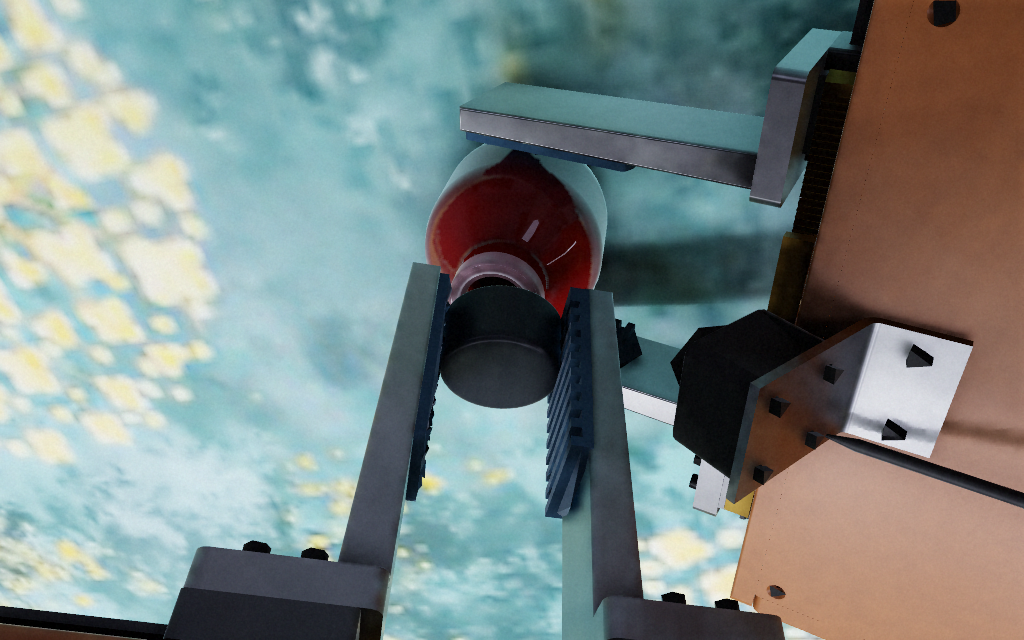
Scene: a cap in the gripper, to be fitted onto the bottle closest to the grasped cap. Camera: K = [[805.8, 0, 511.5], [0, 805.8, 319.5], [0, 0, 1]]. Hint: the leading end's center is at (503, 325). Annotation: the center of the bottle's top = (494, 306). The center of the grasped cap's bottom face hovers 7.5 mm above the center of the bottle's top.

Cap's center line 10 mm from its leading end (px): (500, 361)
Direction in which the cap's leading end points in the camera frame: [0.05, -0.75, 0.66]
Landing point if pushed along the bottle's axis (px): (508, 307)
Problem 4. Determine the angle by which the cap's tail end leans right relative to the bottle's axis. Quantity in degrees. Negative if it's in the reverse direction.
10
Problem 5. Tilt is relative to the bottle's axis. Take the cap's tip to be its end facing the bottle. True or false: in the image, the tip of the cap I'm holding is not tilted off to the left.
False
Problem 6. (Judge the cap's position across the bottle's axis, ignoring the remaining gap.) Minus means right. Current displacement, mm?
-3.1 mm
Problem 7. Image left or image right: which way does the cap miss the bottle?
Image right
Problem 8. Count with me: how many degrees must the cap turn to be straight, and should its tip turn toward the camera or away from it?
14 degrees, away from the camera.
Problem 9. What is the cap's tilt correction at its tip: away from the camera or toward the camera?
The tip needs 14° away from the camera.
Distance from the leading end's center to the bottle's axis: 3.2 mm
